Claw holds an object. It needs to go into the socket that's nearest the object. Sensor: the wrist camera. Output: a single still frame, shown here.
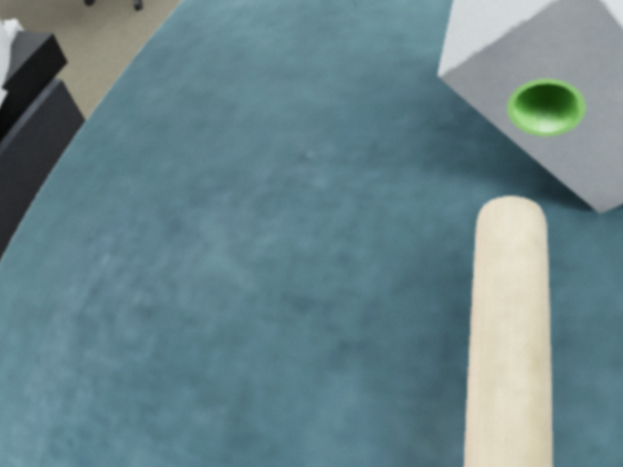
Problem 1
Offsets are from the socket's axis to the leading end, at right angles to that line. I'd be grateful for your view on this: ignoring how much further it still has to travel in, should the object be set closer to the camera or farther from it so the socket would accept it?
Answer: farther
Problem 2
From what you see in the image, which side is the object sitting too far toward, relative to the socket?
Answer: The left
